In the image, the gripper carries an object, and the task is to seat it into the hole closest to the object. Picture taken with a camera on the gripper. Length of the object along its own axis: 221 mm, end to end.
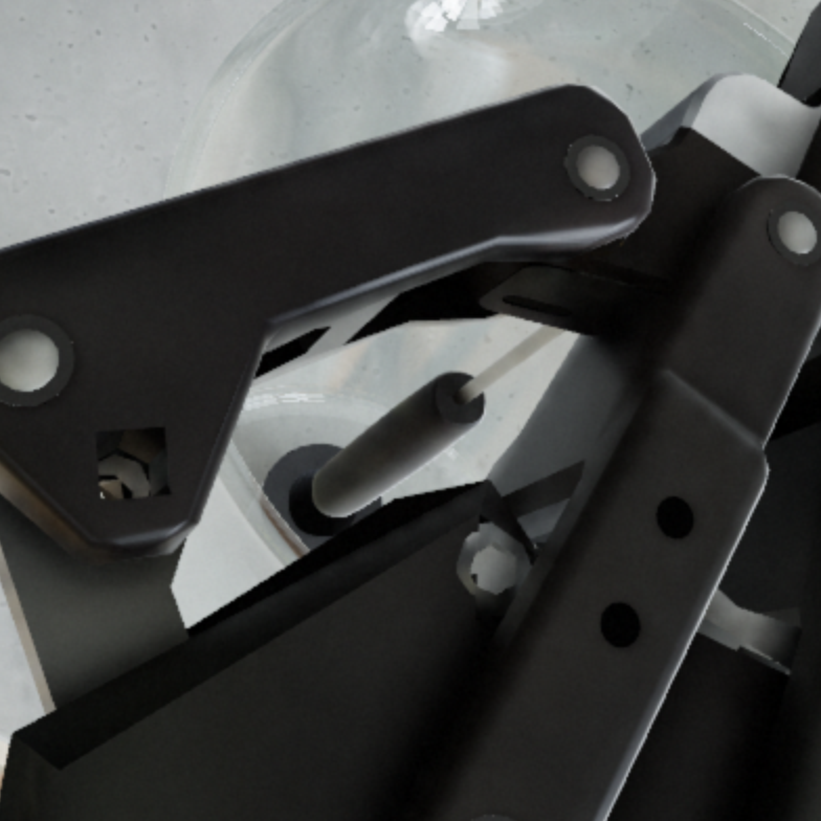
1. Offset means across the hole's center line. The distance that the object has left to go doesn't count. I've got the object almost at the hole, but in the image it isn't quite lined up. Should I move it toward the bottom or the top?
top

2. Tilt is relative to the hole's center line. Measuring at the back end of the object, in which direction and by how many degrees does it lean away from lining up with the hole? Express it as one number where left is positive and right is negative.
-5°

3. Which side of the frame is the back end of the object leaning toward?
Right

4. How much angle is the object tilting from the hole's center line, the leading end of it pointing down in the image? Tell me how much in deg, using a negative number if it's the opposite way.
-4

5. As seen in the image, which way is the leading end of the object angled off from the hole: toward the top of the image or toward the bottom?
top
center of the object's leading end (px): (334, 492)
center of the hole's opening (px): (322, 502)
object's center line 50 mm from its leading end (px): (409, 436)
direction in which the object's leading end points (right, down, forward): [-0.39, 0.41, 0.83]
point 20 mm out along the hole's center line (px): (341, 475)
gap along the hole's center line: 17.1 mm
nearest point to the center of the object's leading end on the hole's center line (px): (338, 479)
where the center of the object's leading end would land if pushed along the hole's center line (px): (319, 514)
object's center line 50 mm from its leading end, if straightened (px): (388, 416)
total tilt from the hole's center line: 7°
